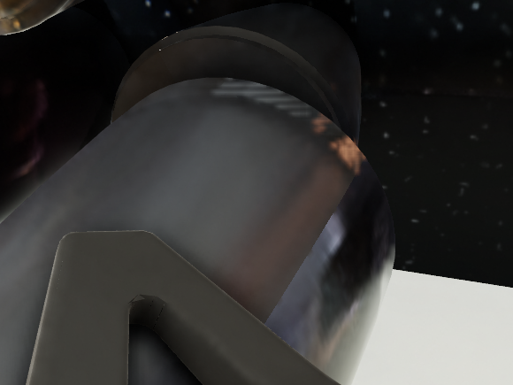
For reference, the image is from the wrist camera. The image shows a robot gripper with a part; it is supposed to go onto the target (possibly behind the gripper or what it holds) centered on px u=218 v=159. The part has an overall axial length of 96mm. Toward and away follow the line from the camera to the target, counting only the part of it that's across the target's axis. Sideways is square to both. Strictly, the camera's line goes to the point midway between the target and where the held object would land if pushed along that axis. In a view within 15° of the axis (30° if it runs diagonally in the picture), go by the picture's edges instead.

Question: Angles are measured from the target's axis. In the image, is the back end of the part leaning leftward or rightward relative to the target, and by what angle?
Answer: Leftward, 2°
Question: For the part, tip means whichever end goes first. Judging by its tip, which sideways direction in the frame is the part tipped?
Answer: Right
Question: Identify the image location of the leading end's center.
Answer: (230, 227)
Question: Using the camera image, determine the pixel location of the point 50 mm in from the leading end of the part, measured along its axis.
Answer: (146, 346)
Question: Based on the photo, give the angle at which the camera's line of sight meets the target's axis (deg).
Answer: 31°
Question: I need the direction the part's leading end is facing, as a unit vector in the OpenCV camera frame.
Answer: [0.43, -0.39, 0.82]
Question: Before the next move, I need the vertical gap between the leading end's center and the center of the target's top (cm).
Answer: 2.59 cm
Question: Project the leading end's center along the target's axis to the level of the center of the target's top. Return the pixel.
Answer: (256, 185)
